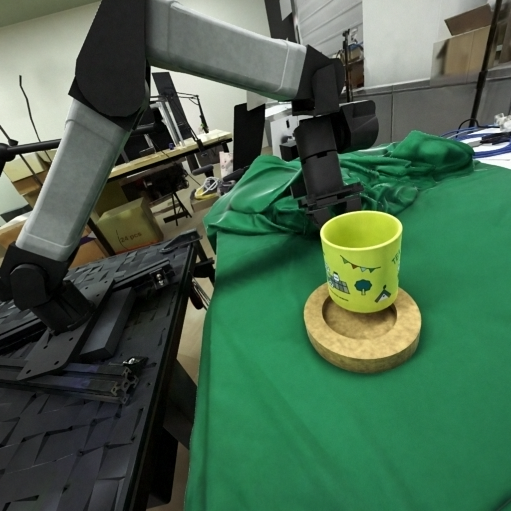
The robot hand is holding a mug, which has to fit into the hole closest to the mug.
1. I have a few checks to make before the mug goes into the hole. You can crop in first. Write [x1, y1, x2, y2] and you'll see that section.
[240, 200, 450, 410]
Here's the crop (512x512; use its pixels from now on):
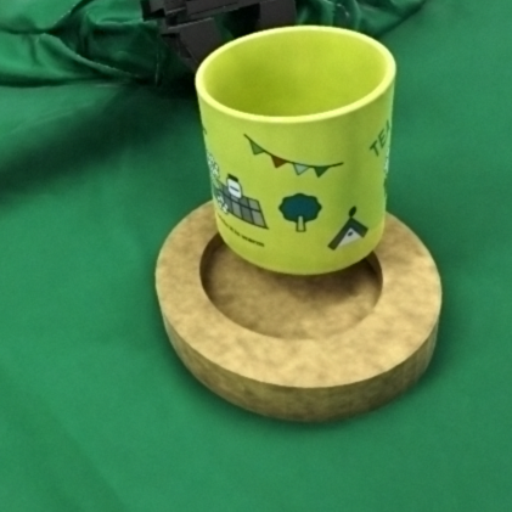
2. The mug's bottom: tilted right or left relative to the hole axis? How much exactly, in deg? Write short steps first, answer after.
Bottom at (296, 219)
50 mm back along its center line: (292, 146)
If it were straight, that would be at (292, 146)
The difference has a component of 0.2 px right
At about 2.14 px/mm, that's 0.2 / 2.14 = 0.1 mm
Its upper end leans asin(0.1 / 50) = 0° that way
Final answer: 0°
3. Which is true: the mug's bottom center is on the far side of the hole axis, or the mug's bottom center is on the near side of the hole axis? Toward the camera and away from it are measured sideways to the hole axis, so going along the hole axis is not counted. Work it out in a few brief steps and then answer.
Bottom at (296, 219), hole at (286, 268)
Gap along the axis ≈ 12.1 mm
Pushed straight in, it lands at (296, 235)
Its miss has a component of 33.4 px to the far side
Scale that way ≈ 1.35 px/mm
Offset = 33.4 / 1.35 = 24.7 mm
Final answer: far side
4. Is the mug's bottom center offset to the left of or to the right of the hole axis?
right
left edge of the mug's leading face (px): (217, 219)
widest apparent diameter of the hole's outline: 184 px
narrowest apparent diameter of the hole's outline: 128 px
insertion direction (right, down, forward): [0.26, 0.81, 0.53]
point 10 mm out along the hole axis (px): (285, 255)
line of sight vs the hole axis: 42°
